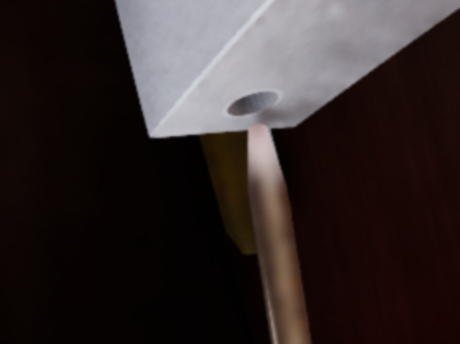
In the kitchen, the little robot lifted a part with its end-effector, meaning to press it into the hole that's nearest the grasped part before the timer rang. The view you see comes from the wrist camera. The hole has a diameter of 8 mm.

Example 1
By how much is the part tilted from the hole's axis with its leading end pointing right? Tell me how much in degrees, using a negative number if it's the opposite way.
+8
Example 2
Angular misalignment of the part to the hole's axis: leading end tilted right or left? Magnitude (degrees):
Right, 8°
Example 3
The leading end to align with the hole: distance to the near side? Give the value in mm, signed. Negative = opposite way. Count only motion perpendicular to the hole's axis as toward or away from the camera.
+6.3
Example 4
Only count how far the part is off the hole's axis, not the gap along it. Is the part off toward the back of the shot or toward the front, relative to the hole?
Toward the back
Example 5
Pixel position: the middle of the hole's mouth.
(252, 103)
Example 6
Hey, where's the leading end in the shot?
(257, 127)
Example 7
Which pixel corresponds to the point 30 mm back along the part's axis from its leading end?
(286, 315)
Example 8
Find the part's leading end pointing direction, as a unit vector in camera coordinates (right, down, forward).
[-0.15, -0.98, 0.15]
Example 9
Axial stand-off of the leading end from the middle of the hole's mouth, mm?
1.7 mm
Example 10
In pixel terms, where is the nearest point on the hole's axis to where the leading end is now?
(256, 114)
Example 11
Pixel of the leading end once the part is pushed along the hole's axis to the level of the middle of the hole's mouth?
(254, 118)
